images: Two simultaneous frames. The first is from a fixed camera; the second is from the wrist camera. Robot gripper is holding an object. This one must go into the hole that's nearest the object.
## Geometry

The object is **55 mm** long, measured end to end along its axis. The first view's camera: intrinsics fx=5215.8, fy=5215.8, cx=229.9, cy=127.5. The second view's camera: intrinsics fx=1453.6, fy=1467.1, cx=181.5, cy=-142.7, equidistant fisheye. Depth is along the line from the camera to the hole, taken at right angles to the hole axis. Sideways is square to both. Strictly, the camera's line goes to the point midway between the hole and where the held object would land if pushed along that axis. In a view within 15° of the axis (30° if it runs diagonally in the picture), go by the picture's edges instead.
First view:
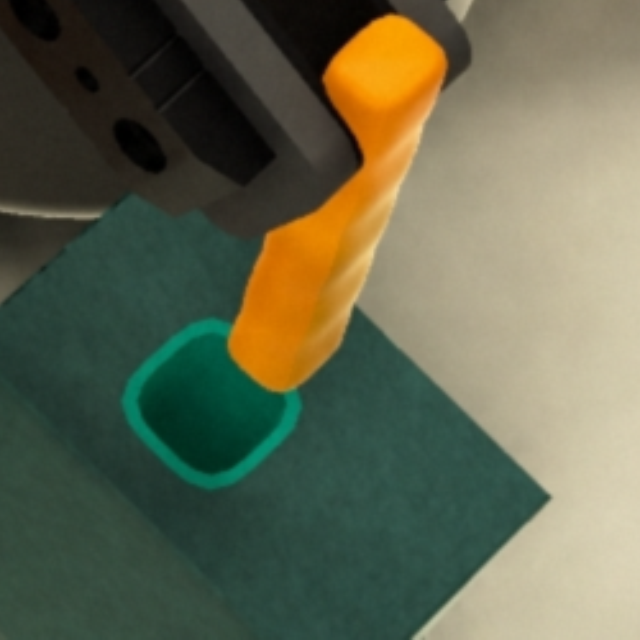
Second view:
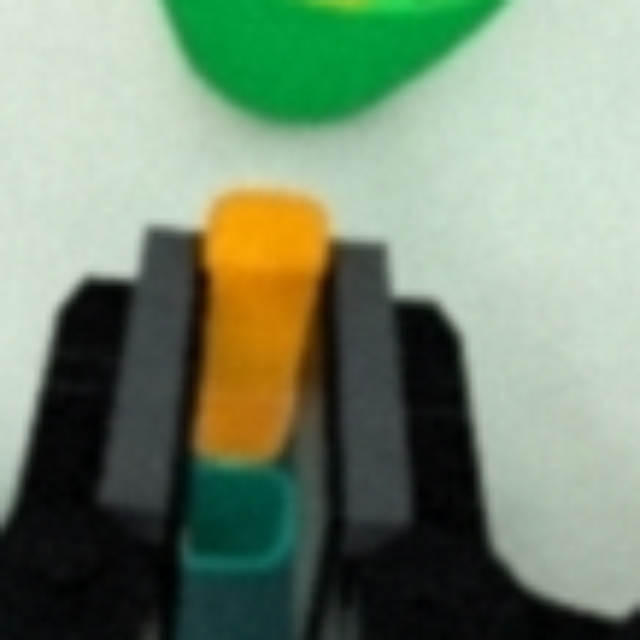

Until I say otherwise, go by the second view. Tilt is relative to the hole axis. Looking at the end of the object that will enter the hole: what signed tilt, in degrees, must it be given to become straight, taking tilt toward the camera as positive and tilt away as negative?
9°
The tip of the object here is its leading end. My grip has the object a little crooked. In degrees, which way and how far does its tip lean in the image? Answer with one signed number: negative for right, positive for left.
3°
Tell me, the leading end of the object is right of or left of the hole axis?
right
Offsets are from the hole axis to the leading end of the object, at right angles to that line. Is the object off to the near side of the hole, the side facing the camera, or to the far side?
far
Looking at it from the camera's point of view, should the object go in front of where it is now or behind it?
front
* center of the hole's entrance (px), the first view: [212, 403]
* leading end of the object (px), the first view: [281, 348]
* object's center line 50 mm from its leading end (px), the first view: [378, 88]
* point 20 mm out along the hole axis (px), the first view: [276, 320]
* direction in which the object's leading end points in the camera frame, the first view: [-0.18, 0.53, 0.83]
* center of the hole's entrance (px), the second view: [224, 513]
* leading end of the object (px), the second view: [238, 429]
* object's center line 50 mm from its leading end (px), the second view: [267, 251]
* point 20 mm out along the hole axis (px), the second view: [221, 445]
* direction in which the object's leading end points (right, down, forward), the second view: [-0.02, 0.66, 0.75]
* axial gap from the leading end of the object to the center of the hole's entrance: 20 mm
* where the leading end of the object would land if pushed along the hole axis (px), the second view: [239, 497]
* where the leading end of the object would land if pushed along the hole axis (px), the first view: [218, 429]
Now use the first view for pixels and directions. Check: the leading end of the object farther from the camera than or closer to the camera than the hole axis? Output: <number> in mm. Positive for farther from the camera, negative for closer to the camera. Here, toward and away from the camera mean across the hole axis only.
-2
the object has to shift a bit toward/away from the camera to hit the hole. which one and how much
away, 2 mm
